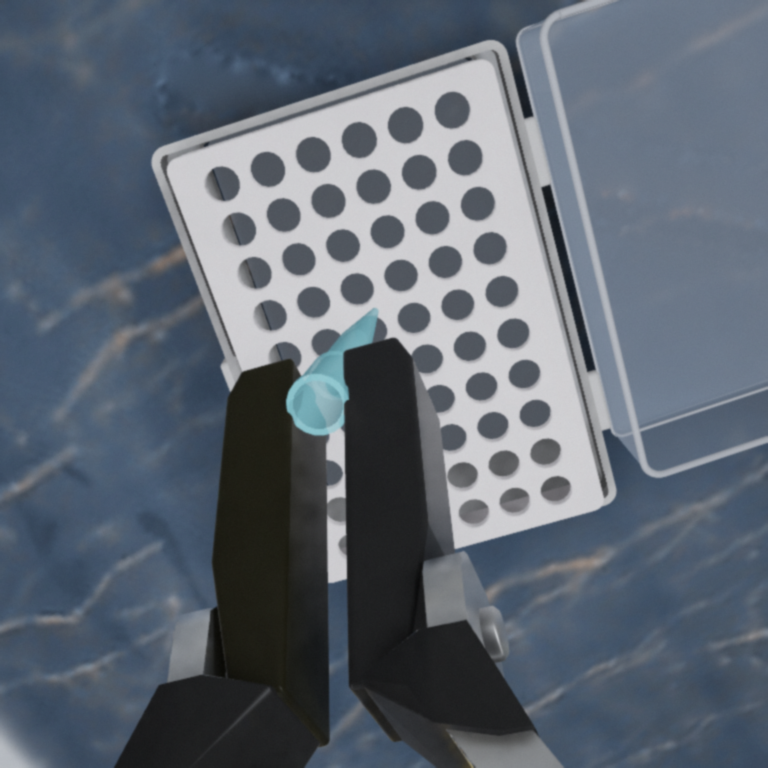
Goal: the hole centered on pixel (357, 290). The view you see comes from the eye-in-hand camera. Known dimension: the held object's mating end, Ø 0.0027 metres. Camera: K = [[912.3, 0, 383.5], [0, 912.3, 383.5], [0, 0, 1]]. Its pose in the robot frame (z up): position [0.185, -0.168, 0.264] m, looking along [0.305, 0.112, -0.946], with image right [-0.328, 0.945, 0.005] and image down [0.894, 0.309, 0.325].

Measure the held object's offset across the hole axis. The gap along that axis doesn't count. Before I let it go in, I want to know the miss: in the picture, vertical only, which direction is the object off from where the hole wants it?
Down
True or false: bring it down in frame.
False
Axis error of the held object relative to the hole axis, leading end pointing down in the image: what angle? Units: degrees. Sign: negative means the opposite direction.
3
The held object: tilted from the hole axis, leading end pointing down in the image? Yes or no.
Yes
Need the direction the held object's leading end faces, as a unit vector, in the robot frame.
[0.01, 0.13, -0.99]
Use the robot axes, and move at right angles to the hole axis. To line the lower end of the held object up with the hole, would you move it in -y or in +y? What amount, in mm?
-y, 4.6 mm
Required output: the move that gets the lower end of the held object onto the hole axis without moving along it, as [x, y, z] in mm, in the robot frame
[-0.5, -4.6, 0.0]
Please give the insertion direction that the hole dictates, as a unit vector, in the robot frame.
[0.00, 0.00, -1.00]
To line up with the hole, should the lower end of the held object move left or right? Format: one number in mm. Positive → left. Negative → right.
4.2
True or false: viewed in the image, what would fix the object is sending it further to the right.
False
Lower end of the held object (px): [375, 311]
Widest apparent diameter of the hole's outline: 34 px
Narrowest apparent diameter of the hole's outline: 33 px
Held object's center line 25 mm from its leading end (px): [359, 336]
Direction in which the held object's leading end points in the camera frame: [0.11, -0.27, 0.96]
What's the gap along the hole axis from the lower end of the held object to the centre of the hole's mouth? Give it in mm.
Hard to tell when looking along the axis: roughly 1 to 23 mm. A side view would help.
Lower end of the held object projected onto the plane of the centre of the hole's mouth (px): [375, 298]
